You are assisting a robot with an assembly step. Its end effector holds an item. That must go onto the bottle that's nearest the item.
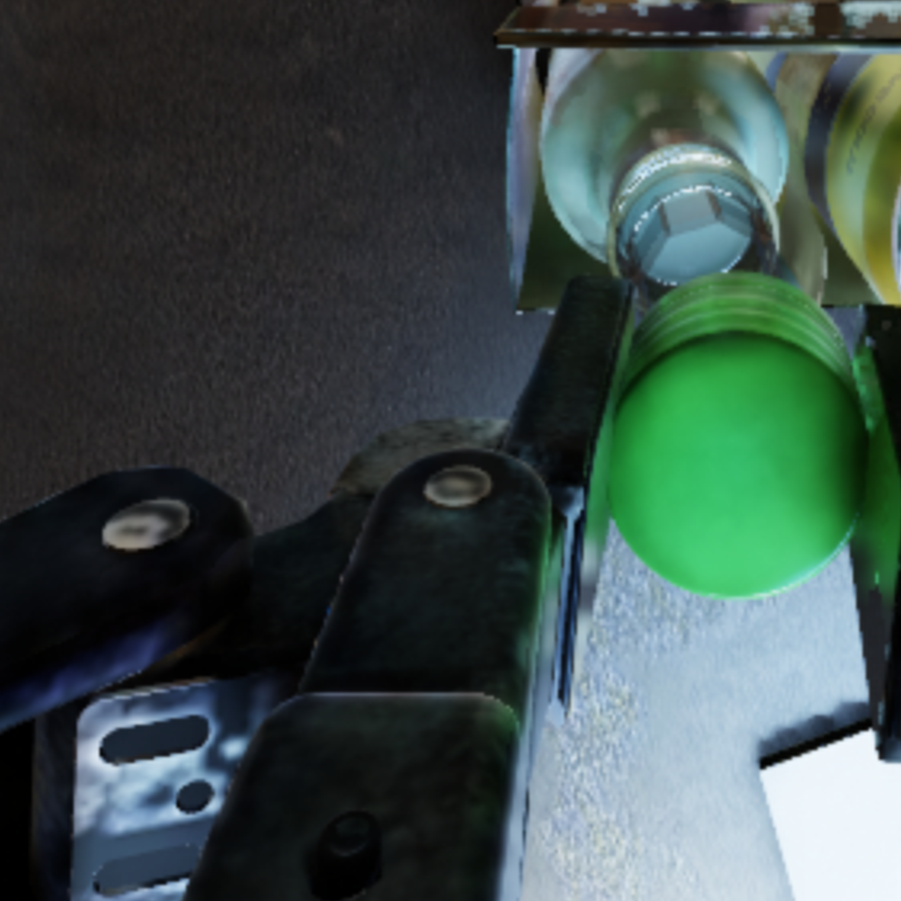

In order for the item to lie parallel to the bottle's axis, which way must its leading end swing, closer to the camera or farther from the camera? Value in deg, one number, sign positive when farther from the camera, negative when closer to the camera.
-7
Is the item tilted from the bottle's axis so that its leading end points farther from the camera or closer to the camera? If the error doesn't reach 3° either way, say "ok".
Farther
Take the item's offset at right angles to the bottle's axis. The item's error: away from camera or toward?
Away from the camera.
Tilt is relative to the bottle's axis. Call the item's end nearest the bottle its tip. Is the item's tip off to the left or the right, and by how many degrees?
The right, 7°
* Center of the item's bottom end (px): [736, 387]
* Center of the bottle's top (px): [710, 290]
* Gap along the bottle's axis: 20.9 mm
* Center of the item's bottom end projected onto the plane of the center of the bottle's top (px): [712, 307]
